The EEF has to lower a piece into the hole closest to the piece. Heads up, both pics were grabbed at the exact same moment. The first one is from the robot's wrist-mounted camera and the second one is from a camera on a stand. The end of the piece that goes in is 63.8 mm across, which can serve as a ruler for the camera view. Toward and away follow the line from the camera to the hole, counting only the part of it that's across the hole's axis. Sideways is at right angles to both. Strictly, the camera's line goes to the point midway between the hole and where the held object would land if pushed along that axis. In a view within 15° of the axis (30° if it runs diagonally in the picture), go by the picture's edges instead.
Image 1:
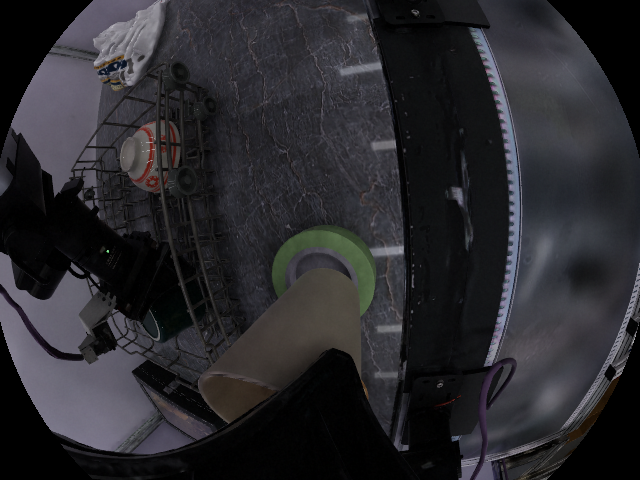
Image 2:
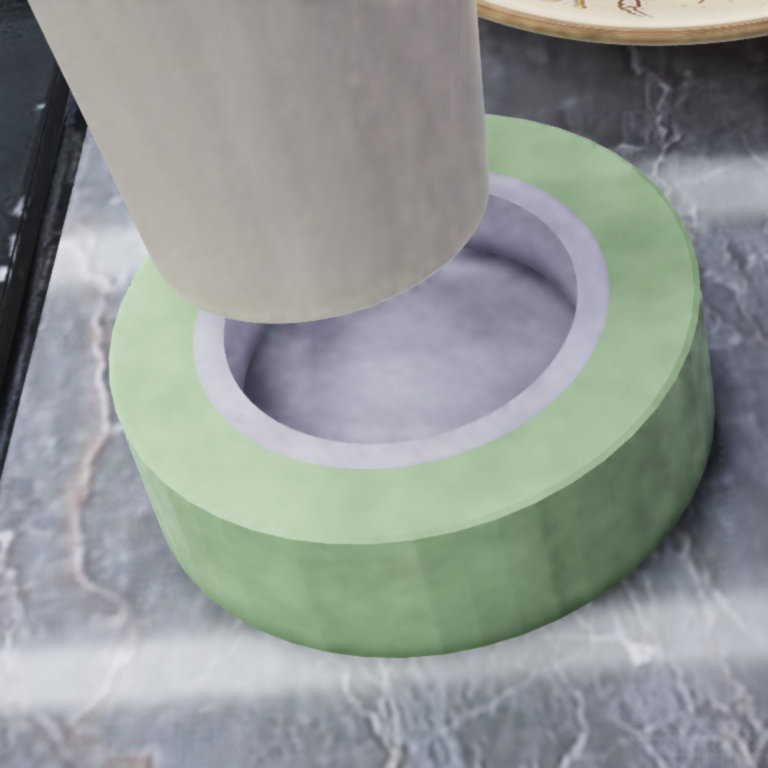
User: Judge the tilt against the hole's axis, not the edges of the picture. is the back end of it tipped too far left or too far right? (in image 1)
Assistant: right

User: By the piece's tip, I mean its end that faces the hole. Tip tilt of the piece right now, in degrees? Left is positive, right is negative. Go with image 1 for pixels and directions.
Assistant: +5°

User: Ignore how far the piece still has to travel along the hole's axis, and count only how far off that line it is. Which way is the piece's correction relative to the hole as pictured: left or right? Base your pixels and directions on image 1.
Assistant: Left

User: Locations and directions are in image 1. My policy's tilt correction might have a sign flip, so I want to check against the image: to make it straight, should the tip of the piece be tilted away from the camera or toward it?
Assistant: The tip should be tilted away from the camera.
